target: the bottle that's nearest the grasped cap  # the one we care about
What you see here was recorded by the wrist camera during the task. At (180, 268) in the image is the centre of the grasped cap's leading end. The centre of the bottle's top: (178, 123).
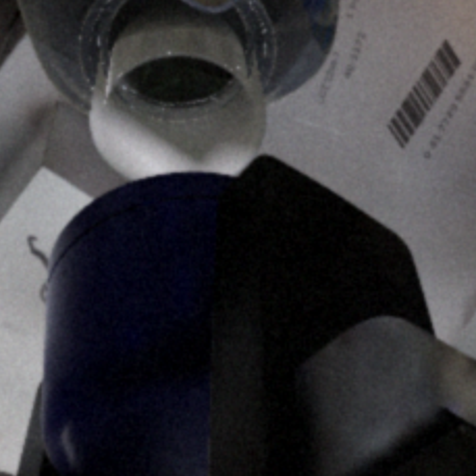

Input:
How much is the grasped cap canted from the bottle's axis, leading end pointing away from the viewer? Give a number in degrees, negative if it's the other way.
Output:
-5

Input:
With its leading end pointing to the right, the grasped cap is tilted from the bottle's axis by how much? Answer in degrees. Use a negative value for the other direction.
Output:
-5

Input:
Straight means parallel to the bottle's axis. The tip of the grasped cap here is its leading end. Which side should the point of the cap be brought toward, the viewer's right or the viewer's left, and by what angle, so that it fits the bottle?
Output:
The viewer's right, 5°

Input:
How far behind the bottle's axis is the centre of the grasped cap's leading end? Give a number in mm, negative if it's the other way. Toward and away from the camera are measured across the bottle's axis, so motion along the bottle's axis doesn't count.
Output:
4.0

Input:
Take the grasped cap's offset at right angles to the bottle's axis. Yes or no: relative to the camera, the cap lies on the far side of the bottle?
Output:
Yes

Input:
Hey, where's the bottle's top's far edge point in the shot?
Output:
(179, 194)

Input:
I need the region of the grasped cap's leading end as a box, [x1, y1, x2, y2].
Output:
[47, 169, 308, 350]

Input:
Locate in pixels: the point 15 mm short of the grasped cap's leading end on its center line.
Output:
(194, 381)

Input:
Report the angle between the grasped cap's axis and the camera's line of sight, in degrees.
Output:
49°

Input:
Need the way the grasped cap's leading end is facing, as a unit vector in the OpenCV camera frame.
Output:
[-0.13, -0.56, 0.82]

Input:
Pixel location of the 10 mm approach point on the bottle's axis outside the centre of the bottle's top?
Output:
(179, 164)

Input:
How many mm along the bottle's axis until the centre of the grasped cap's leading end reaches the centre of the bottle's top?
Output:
24.9 mm

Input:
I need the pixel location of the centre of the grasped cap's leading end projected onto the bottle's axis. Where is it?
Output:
(179, 241)

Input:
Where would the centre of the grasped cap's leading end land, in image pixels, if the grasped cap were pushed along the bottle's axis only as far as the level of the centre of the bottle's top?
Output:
(179, 146)
